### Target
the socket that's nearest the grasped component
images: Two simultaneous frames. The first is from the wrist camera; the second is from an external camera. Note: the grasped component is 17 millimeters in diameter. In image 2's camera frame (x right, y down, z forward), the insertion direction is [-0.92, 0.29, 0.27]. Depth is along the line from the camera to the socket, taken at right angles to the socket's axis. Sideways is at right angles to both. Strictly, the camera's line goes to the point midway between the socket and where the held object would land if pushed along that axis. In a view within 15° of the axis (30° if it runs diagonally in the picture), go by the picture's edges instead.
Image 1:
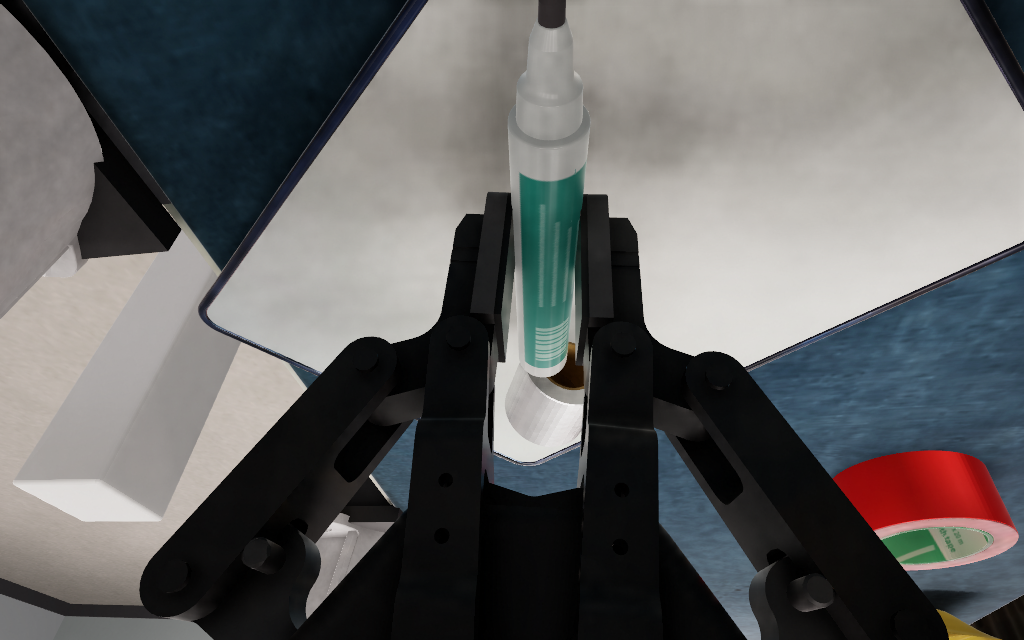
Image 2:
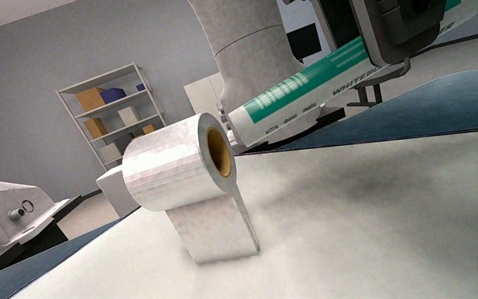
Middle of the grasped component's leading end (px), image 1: (542, 356)
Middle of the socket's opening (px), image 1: (568, 364)
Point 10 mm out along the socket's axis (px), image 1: (576, 349)
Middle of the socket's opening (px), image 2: (220, 151)
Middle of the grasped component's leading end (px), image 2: (237, 130)
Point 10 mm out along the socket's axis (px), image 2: (242, 144)
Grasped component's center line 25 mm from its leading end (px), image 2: (287, 101)
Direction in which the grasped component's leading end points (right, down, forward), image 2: [-0.86, 0.50, 0.08]
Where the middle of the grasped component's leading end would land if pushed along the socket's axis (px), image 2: (223, 135)
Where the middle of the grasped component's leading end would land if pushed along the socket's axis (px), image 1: (537, 367)
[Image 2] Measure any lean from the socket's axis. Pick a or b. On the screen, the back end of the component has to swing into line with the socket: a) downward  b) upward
a
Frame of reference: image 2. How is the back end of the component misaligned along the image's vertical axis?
Tilted up
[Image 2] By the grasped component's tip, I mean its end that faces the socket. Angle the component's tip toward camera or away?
away
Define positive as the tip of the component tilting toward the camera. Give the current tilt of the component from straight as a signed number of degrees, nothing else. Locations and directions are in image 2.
11.7
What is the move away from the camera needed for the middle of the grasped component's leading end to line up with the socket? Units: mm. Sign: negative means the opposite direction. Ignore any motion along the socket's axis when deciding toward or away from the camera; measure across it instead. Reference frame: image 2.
-10.5
